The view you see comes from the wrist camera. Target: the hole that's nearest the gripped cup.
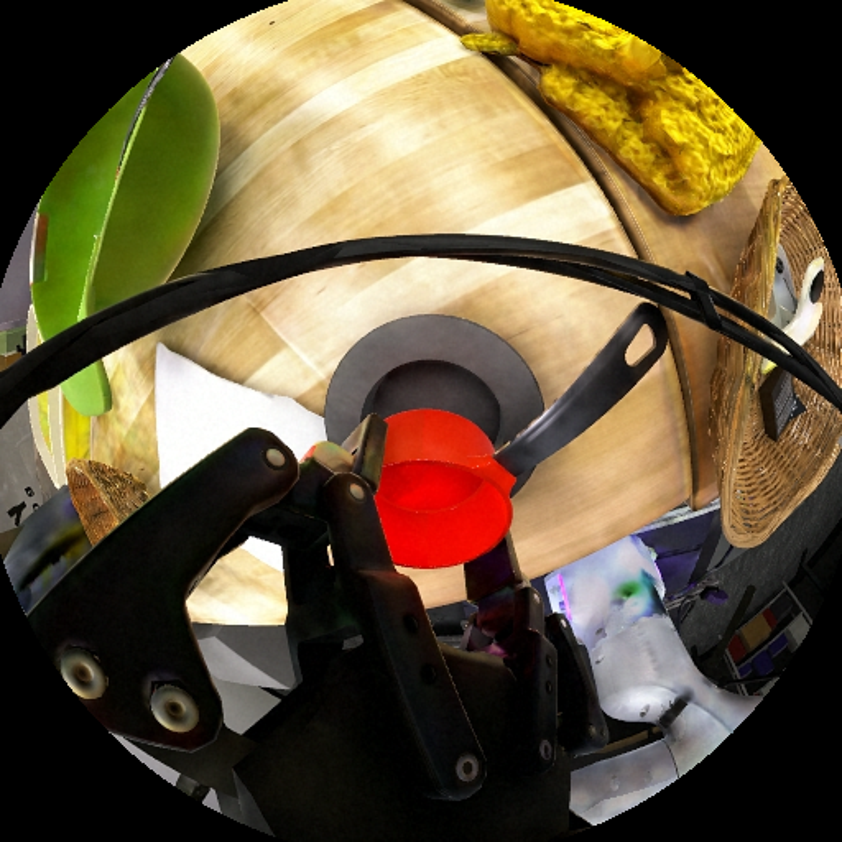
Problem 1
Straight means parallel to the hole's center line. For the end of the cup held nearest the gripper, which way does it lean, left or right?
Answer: right
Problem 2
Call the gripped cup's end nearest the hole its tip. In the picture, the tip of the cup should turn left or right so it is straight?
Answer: right
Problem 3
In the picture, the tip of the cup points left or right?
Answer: left
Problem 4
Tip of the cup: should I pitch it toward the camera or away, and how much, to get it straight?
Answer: Away, 11°
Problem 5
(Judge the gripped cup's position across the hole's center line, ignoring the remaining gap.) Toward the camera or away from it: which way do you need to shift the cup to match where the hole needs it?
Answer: Toward
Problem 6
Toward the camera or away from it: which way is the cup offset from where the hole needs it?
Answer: Away
